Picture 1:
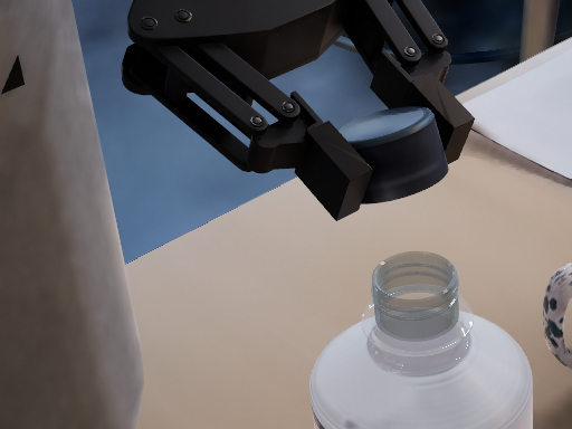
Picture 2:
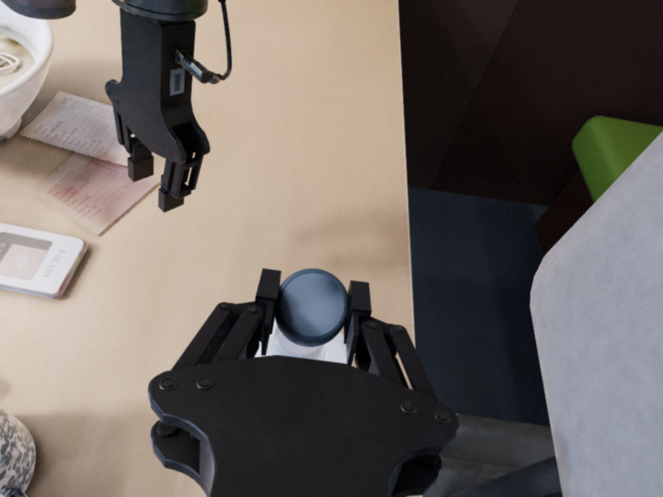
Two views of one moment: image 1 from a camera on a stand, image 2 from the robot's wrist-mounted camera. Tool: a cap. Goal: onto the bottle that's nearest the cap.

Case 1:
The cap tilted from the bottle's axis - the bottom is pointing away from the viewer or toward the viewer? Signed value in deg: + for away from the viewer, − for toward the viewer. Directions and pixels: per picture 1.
-15.5
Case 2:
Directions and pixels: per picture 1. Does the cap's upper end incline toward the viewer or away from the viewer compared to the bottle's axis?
away
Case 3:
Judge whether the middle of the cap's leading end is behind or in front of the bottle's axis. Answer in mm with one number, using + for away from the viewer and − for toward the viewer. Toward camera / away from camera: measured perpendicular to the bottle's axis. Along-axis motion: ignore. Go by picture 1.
1.7
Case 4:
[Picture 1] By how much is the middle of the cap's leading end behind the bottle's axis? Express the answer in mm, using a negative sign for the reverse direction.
1.7
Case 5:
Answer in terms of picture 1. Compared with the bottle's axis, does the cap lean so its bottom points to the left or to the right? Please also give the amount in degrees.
10.3° right
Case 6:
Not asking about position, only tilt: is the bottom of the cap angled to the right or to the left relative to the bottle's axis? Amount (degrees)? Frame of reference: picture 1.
10.3° right
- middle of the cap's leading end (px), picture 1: (395, 183)
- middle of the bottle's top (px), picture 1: (414, 274)
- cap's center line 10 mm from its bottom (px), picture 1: (386, 149)
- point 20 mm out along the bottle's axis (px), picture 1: (410, 217)
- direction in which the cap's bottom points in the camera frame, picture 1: [0.27, 0.92, 0.29]
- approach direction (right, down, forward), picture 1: [0.10, 0.83, 0.55]
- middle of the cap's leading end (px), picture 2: (310, 310)
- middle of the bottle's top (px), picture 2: (300, 332)
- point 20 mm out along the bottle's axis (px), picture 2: (304, 314)
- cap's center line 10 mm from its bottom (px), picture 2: (311, 307)
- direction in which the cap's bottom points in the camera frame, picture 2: [-0.09, 0.28, 0.96]
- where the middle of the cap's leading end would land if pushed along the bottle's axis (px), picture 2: (303, 339)
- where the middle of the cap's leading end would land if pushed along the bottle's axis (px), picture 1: (401, 272)
